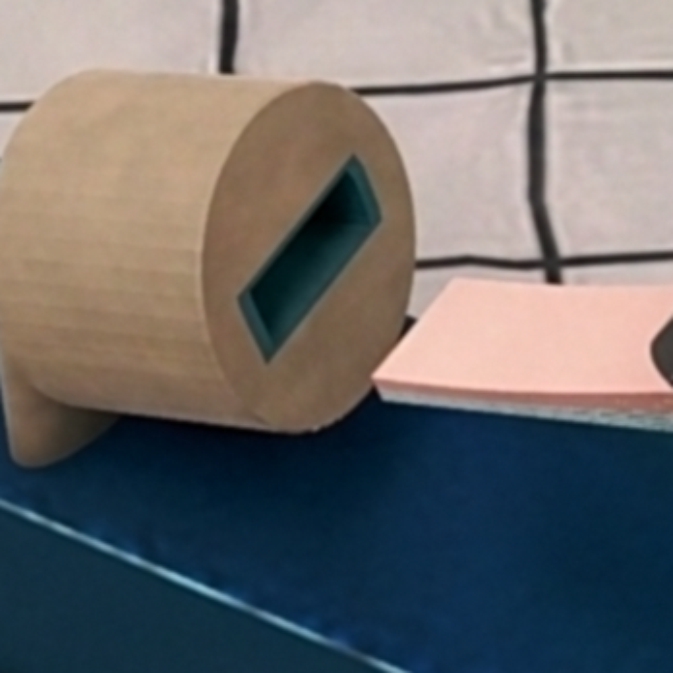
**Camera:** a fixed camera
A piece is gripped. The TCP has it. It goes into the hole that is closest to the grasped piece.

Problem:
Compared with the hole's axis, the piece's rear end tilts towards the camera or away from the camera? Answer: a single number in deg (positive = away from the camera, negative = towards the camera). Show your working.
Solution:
If it were straight, the piece would be seen about 54° from end-on
It's seen about 51° from end-on
Its rear end leans 54 - 51 = 3° towards the camera, so its leading end points away from the camera
Answer: -3
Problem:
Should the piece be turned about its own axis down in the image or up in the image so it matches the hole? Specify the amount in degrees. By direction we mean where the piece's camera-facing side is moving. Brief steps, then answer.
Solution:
Across its leading end, its midline runs from (412, 326) to (423, 350)
Matched to the hole, that would run from (411, 326) to (424, 350)
So it's rolled about 1° up in the image
Answer: 1 degree down
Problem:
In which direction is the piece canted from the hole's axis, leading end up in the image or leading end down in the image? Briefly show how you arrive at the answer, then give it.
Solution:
Leading end at (418, 338)
30 mm back along its center line: (622, 346)
If it were straight, that would be at (628, 360)
The difference has a component of 12.6 px up in the image
At about 8.77 px/mm, that's 12.6 / 8.77 = 1.4 mm
Its rear end leans asin(1.4 / 30) = 3° that way, so its leading end points down in the image
Answer: down
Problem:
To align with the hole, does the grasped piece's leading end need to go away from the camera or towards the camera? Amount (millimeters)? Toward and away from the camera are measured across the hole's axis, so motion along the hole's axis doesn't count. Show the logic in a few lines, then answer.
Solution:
Leading end at (418, 338), hole at (312, 256)
Gap along the axis ≈ 18.1 mm
Pushed straight in, it lands at (298, 326)
Its miss has a component of 7.1 px towards the camera
Scale that way ≈ 5.06 px/mm
Offset = 7.1 / 5.06 = 1.4 mm
Answer: 1.4 mm away
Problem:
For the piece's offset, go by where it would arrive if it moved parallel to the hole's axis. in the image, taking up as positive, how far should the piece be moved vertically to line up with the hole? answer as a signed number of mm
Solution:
+8.6 mm
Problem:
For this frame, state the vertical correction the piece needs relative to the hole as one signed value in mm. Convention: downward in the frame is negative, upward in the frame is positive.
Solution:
+8.6 mm
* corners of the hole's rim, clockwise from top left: (348, 167), (373, 222), (274, 347), (247, 291)
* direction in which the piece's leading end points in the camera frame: [-0.74, 0.00, 0.68]
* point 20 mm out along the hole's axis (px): (444, 268)
